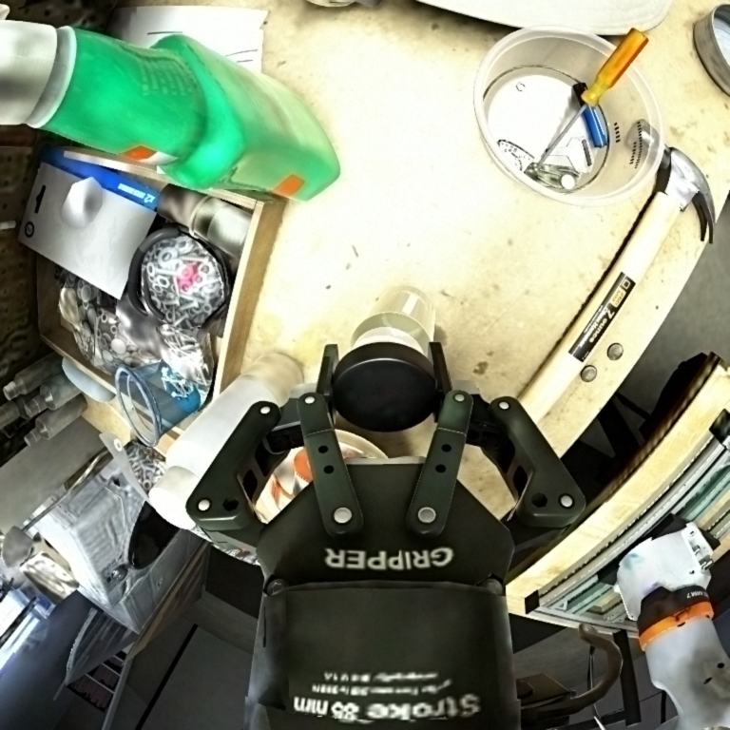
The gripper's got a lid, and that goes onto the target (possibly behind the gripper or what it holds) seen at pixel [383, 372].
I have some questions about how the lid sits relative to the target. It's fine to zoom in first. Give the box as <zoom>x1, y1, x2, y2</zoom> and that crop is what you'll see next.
<zoom>300, 310, 450, 460</zoom>
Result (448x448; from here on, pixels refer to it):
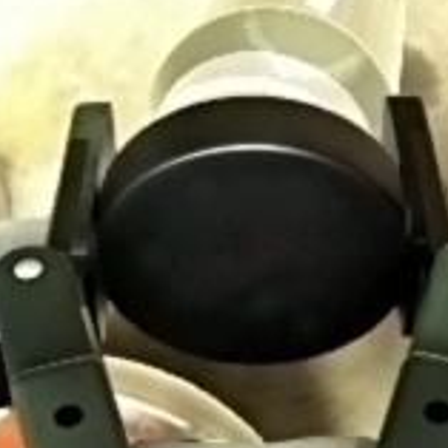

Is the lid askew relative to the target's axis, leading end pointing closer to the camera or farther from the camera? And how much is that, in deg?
Closer, 13°

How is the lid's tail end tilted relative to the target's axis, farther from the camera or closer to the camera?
Farther

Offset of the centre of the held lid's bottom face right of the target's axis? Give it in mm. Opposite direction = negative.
2.2

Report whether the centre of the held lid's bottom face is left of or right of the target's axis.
Right
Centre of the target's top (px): [250, 187]
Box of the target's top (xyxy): [134, 75, 369, 288]
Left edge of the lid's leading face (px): [101, 186]
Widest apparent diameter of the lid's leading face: 309 px
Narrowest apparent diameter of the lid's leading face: 223 px
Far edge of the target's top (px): [216, 282]
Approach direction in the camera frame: [0.20, -0.42, 0.88]
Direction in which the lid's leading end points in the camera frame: [0.06, -0.66, 0.75]
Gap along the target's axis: 9.5 mm
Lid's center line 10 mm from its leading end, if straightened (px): [243, 246]
